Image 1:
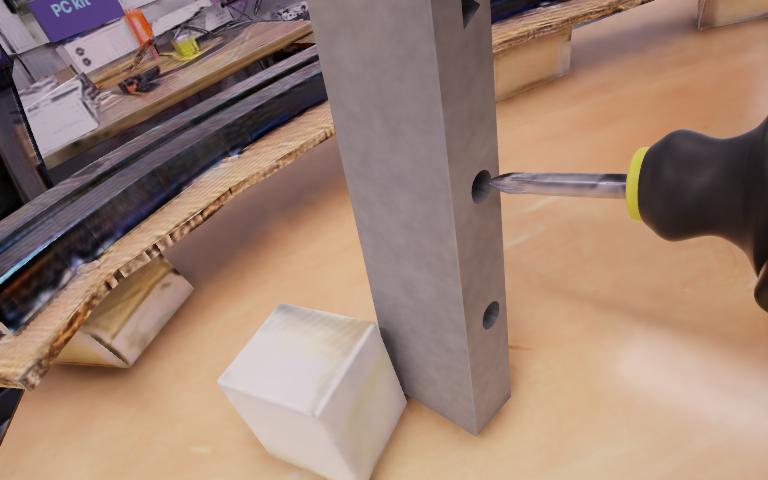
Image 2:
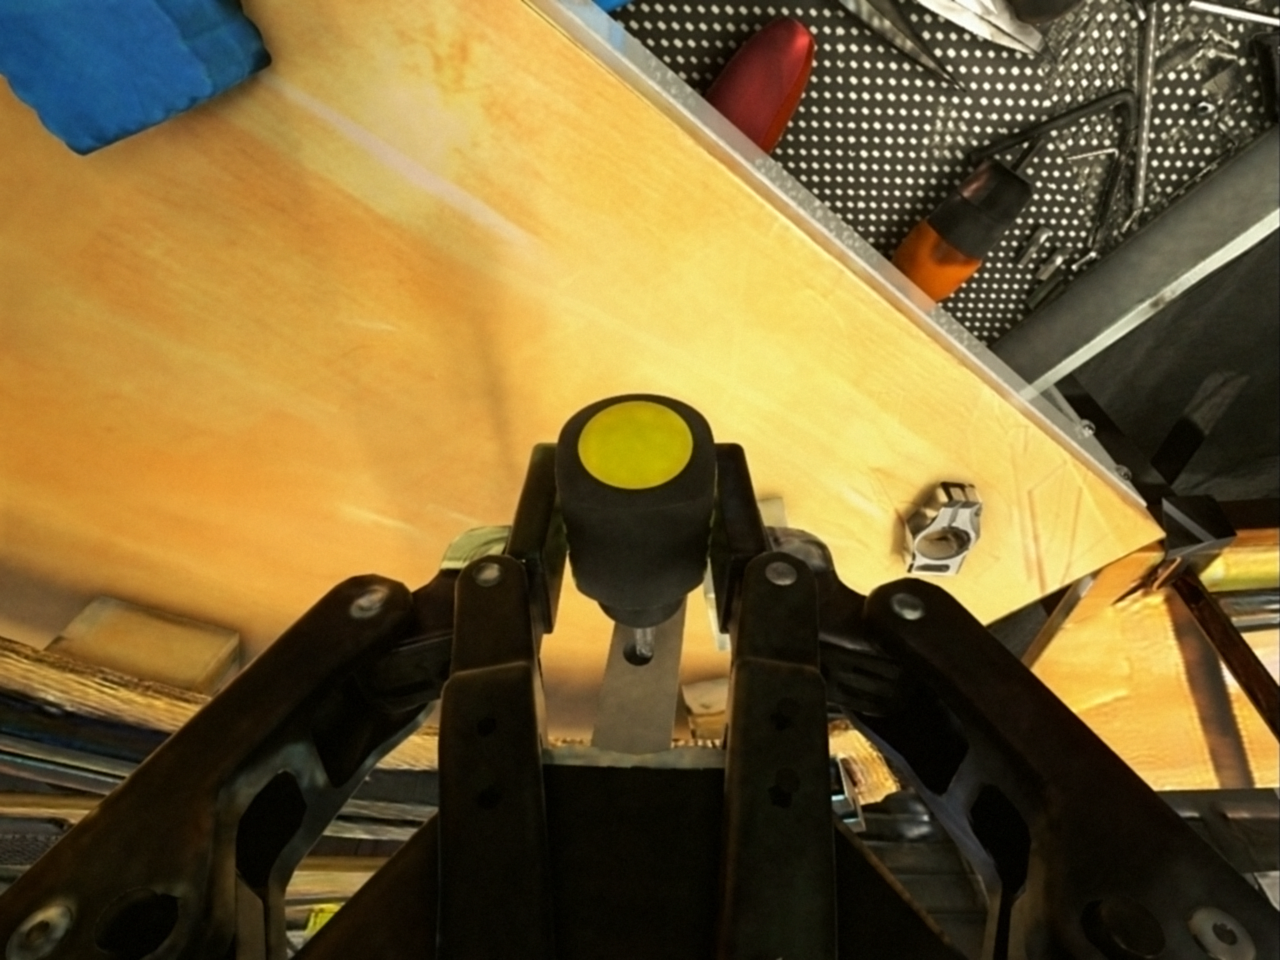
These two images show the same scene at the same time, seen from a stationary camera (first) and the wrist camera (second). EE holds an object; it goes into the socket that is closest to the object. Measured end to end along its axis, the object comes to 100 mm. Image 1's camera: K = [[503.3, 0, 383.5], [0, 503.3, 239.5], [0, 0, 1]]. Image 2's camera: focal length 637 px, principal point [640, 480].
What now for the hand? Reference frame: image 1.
Tilt the object's tail end 8° toward the bottom of the picture, pivoting on its leading end. Move the object 1.9 mm toward the bottom of the picture and 4.1 mm to the far side. Then push it straight in.
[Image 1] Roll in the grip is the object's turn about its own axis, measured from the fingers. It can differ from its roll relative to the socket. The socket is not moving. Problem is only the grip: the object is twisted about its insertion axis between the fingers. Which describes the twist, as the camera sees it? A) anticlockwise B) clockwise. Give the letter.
B
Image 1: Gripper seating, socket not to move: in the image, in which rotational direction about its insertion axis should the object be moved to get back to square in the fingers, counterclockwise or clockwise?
Counterclockwise
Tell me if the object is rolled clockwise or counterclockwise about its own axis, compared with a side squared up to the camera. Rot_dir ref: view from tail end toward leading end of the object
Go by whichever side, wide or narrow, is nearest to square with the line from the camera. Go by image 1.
Counterclockwise
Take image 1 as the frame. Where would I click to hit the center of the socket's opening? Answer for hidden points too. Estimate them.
[481, 187]
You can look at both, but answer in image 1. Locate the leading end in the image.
[490, 182]
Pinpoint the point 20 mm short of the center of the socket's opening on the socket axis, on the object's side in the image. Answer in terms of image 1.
[546, 201]
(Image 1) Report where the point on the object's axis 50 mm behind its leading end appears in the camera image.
[703, 190]
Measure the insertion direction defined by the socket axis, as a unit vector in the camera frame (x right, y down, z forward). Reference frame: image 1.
[-0.71, -0.25, 0.66]
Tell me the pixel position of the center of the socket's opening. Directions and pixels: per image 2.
[638, 651]
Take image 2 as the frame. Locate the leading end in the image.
[645, 655]
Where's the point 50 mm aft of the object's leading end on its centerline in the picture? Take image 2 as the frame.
[641, 572]
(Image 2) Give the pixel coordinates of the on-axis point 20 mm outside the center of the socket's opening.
[642, 616]
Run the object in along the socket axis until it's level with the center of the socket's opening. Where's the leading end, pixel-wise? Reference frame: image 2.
[644, 663]
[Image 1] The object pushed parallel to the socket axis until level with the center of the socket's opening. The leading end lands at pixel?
[475, 179]
